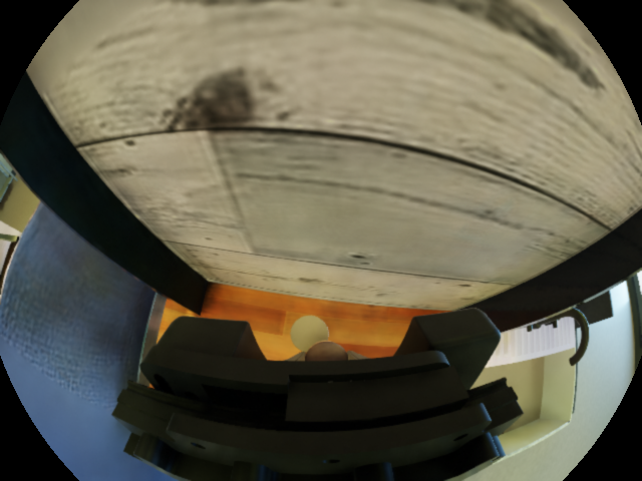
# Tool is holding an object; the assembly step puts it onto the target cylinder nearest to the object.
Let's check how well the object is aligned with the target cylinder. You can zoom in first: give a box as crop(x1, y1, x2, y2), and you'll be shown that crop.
crop(250, 260, 400, 410)
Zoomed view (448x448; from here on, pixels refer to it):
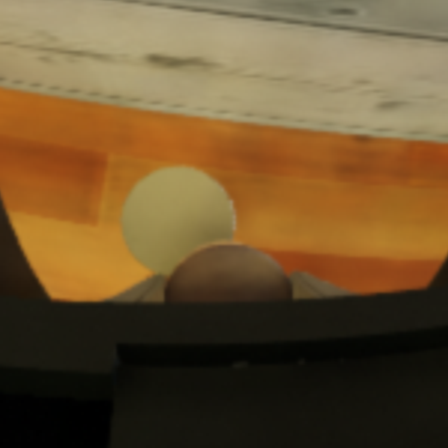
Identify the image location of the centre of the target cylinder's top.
(177, 221)
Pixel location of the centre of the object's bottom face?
(224, 295)
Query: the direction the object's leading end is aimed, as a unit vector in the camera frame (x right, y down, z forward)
[-0.02, 0.39, 0.92]
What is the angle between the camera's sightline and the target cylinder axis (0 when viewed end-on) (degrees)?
3 degrees
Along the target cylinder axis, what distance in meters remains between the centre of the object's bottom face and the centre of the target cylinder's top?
Unclear from nearly end-on: probably 0.000 to 0.008 m. A side view would help.
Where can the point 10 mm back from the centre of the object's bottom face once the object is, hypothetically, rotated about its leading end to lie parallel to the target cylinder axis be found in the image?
(227, 297)
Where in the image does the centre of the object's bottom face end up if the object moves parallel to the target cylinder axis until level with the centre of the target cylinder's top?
(223, 295)
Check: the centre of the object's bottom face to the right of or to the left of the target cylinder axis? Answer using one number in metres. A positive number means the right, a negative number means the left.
0.012
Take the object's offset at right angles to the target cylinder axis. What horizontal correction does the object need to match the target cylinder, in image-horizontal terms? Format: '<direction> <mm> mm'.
left 12 mm
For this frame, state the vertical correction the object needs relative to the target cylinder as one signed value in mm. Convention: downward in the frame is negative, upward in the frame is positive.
+19 mm
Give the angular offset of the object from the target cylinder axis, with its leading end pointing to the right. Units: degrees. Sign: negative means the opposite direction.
2
